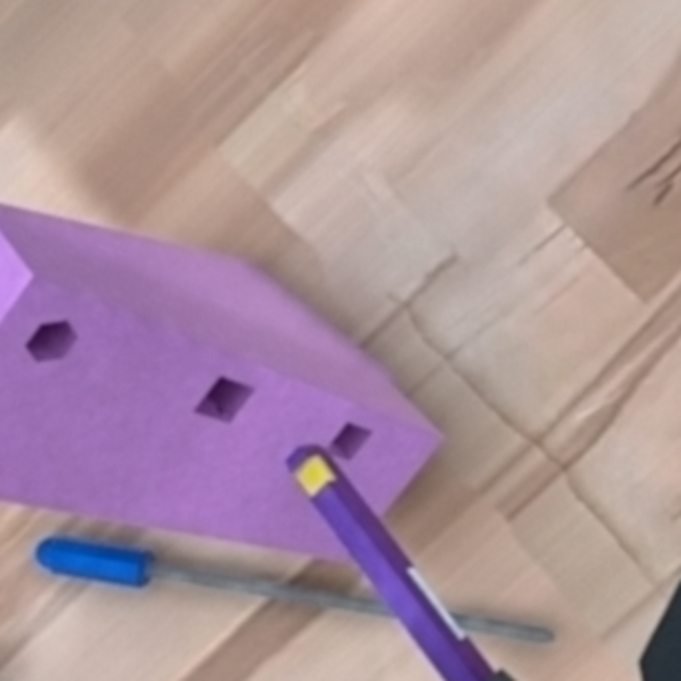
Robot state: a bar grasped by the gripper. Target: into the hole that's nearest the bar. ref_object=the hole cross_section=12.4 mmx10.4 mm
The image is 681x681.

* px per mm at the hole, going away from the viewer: 2.9

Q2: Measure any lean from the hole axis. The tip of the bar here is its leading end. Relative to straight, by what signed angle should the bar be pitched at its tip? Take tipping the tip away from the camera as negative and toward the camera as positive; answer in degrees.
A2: -17°

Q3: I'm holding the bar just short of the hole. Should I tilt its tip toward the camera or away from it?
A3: Away from the camera.
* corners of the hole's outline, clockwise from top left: (220, 375), (256, 388), (229, 423), (192, 411)
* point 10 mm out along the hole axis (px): (247, 427)
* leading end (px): (300, 450)
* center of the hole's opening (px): (225, 399)
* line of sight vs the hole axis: 50°

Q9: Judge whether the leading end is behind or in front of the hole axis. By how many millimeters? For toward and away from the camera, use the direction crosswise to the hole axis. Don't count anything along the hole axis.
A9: in front, 4.0 mm

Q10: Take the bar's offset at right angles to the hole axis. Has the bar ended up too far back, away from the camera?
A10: No
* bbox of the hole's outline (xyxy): [192, 375, 256, 423]
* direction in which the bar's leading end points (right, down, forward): [-0.61, -0.73, 0.31]
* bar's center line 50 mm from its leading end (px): (447, 647)

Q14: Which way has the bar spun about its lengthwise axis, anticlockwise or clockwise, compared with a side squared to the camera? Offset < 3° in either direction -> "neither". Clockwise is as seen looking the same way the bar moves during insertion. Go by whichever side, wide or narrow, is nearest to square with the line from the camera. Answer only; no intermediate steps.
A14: anticlockwise
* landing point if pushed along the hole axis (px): (235, 376)
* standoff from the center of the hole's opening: 26.7 mm

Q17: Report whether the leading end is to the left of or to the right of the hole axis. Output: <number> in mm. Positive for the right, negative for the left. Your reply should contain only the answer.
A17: 5.1

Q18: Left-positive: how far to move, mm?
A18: 5.1 mm
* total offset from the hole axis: 6.5 mm
